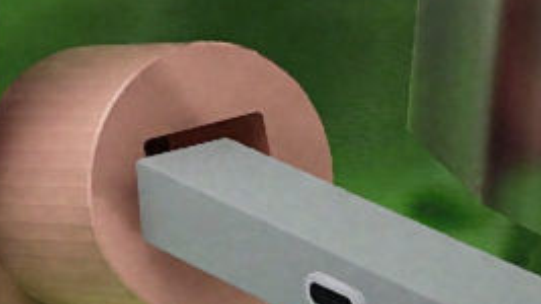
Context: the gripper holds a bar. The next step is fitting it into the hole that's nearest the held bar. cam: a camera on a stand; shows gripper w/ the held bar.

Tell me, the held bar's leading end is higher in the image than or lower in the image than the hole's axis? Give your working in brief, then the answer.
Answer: Leading end at (183,188), hole at (213,183)
Gap along the axis ≈ 2.2 mm
Pushed straight in, it lands at (176,188)
Its miss has a component of 5.8 px toward the bottom of the picture
Scale that way ≈ 7.19 px/mm
Offset = 5.8 / 7.19 = 0.8 mm
Answer: lower
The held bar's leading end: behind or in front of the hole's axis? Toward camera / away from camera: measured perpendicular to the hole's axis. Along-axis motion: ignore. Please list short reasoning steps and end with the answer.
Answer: Leading end at (183,188), hole at (213,183)
Gap along the axis ≈ 2.2 mm
Pushed straight in, it lands at (176,188)
Its miss has a component of 37.8 px toward the viewer
Scale that way ≈ 6.26 px/mm
Offset = 37.8 / 6.26 = 6.0 mm
Answer: in front
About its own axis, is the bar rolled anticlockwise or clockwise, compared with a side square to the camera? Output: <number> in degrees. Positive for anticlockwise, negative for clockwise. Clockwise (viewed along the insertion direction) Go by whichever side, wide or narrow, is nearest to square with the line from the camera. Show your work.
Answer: Across its leading end, its midline runs from (180,147) to (187,229)
Square to the camera, that would run from (202,149) to (165,227)
So it's rolled about 34° anticlockwise
Answer: 34
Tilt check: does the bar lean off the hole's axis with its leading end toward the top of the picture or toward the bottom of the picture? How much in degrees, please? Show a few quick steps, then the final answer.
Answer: Leading end at (183,188)
50 mm back along its center line: (381,281)
If it were straight, that would be at (376,193)
The difference has a component of 87.4 px toward the bottom of the picture
At about 7.83 px/mm, that's 87.4 / 7.83 = 11.2 mm
Its tail end leans asin(11.2 / 50) = 13° that way, so its leading end points toward the top of the picture
Answer: 13° up
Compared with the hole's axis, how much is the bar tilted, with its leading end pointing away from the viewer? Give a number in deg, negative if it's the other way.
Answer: -2
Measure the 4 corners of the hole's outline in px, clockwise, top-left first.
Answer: (142,140), (262,110), (284,225), (165,257)
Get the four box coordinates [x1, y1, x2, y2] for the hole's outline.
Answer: [142, 110, 284, 257]
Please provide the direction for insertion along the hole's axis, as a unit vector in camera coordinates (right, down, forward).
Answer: [-0.46, -0.01, 0.89]
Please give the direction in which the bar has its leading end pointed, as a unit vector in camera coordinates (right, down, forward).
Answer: [-0.47, -0.23, 0.85]
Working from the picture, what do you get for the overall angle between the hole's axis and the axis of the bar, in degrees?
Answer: 13
